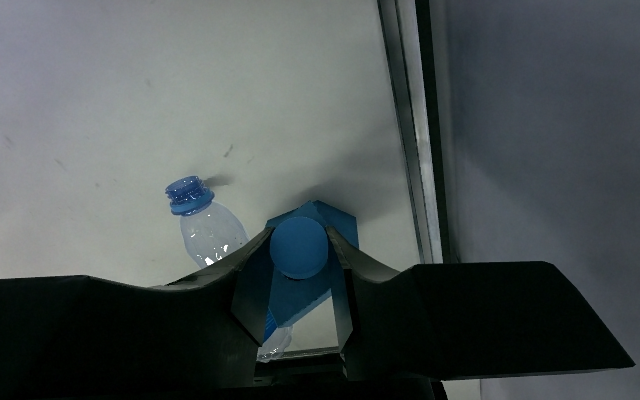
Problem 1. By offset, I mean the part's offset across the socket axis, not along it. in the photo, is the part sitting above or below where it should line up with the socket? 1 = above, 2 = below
2

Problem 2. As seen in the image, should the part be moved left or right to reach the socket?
Left

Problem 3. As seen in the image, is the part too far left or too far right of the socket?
Too far right

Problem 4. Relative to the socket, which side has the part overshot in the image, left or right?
Right

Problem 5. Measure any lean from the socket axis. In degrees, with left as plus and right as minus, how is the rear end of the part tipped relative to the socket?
-11°

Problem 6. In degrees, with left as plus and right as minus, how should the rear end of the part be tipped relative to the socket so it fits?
+11°

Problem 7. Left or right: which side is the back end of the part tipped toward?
Right
